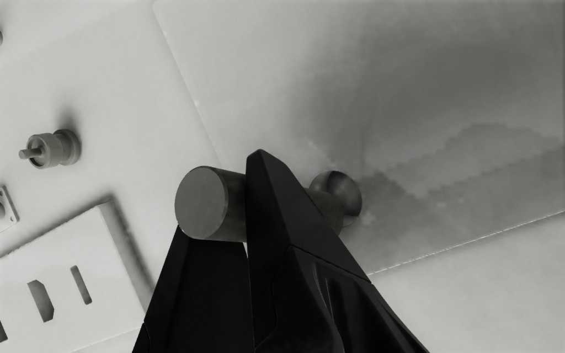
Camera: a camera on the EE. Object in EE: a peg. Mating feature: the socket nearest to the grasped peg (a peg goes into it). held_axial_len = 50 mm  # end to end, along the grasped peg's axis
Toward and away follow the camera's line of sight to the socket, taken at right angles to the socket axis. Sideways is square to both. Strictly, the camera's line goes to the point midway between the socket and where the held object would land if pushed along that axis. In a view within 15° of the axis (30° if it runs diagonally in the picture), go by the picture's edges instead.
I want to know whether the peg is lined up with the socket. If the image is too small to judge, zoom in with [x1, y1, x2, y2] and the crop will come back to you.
[180, 103, 430, 353]
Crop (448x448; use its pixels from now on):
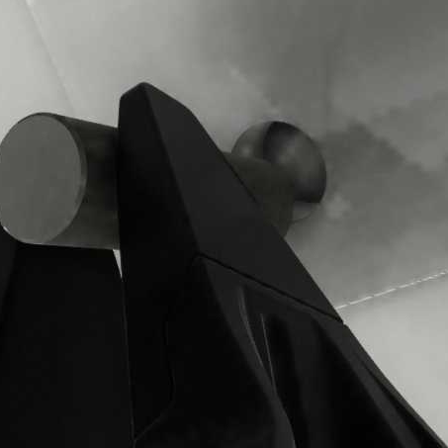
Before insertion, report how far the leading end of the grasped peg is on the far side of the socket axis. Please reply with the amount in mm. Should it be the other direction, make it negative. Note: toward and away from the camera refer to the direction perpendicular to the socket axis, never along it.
5
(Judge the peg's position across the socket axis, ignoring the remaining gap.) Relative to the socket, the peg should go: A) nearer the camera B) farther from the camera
A
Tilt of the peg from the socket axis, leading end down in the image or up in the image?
down
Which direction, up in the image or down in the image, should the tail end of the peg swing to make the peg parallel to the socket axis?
down
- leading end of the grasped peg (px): (250, 208)
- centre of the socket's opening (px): (276, 172)
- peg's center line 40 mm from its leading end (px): (85, 184)
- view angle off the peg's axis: 32.5 degrees
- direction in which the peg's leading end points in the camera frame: [0.58, 0.14, 0.80]
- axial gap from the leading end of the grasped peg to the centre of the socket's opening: 4 mm
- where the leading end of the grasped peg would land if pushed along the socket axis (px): (261, 202)
